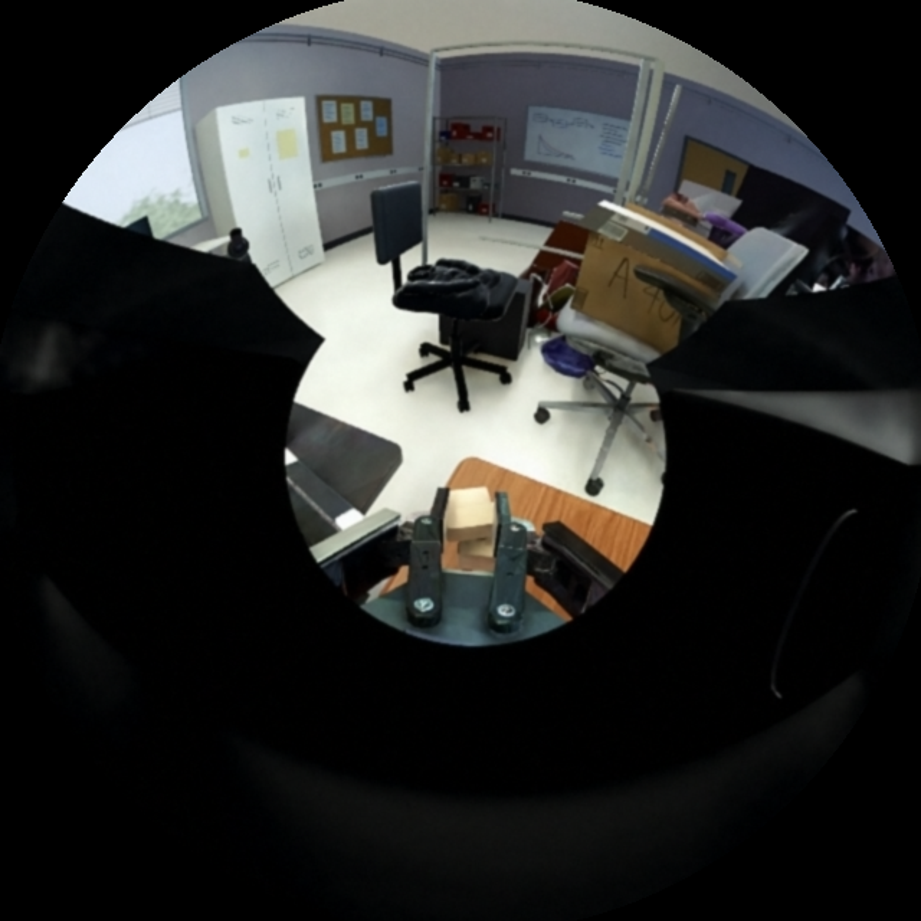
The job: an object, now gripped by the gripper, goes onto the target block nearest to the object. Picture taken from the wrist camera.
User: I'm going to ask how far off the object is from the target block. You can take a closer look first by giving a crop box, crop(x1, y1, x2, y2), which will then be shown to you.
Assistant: crop(400, 440, 550, 590)
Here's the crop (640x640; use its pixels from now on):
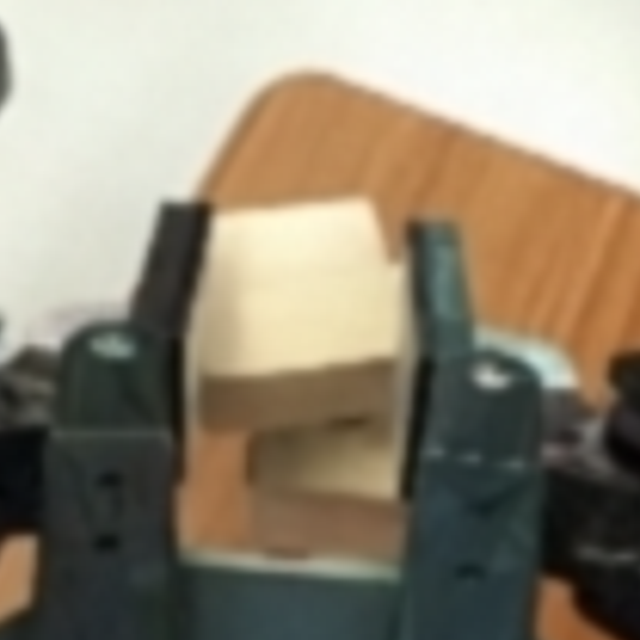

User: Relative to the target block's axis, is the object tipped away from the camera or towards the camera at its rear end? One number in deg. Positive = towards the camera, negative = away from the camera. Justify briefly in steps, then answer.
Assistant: Leading end at [284, 345]
10 mm back along its center line: [288, 302]
If it were straight, that would be at [287, 312]
The difference has a component of 10.6 px away from the camera
At about 6.22 px/mm, that's 10.6 / 6.22 = 1.7 mm
Its rear end leans asin(1.7 / 10) = 10° that way, so its leading end points towards the camera
=> -10

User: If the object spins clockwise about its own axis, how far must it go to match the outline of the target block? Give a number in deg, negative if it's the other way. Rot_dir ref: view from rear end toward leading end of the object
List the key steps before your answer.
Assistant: Across its leading end, its midline runs from [184, 357] to [383, 332]
Matched to the target block, that would run from [183, 336] to [386, 353]
So it's rolled about 15° counterclockwise
=> +15

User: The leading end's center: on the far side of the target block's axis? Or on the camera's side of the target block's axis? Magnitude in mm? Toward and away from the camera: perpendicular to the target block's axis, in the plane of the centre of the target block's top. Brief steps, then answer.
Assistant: Leading end at [284, 345], target block at [350, 401]
Gap along the axis ≈ 9.6 mm
Pushed straight on, it lands at [282, 373]
Its miss has a component of 19.0 px away from the camera
Scale that way ≈ 5.91 px/mm
Offset = 19.0 / 5.91 = 3.2 mm
=> 3.2 mm to the far side

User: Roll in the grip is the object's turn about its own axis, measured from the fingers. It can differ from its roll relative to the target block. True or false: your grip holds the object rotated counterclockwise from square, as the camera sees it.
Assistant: True

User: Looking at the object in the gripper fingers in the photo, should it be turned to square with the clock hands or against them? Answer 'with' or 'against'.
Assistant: with

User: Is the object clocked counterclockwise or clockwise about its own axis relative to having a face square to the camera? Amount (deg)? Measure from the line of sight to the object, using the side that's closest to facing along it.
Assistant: 15° counterclockwise

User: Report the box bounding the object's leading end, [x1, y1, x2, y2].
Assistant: [170, 258, 407, 440]

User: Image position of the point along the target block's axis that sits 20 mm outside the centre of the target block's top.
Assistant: [361, 341]

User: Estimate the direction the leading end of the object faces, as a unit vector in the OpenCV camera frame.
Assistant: [-0.03, 0.73, 0.68]

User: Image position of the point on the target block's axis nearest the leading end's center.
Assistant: [355, 373]
